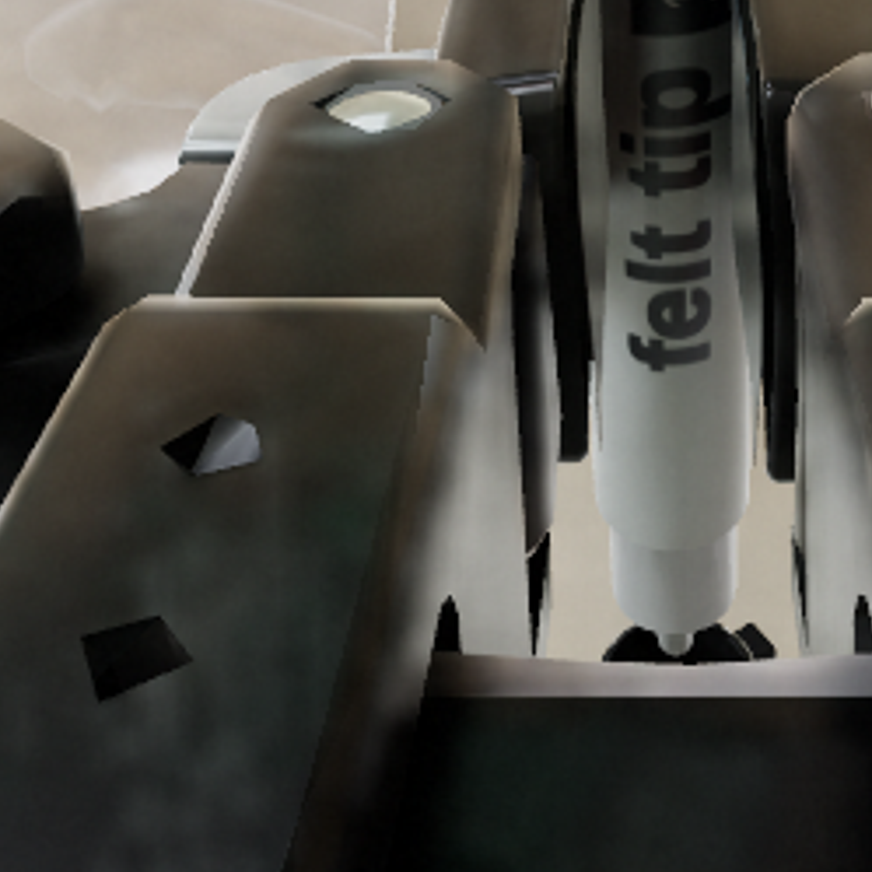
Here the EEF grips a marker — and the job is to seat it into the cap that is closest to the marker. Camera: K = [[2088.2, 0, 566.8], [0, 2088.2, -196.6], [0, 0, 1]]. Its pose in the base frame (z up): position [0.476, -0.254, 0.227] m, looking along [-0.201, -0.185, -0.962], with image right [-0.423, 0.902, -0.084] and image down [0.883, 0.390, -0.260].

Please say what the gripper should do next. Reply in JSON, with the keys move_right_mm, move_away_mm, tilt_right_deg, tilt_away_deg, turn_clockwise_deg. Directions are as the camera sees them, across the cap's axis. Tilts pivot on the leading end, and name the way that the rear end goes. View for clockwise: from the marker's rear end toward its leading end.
{"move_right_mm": 0.2, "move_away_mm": 0.0, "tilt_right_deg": 0, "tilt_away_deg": 0, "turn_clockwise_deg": 0}
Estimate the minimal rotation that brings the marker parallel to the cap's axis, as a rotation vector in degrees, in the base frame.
[0, 0, 0]
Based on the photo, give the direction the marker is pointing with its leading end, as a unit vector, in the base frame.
[0.65, 0.28, -0.70]
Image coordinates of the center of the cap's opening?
(678, 676)
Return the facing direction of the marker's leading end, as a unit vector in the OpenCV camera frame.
[0.04, 0.87, 0.49]
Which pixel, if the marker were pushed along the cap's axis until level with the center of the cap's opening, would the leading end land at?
(675, 676)
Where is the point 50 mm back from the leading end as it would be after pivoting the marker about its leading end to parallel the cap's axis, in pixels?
(670, 120)
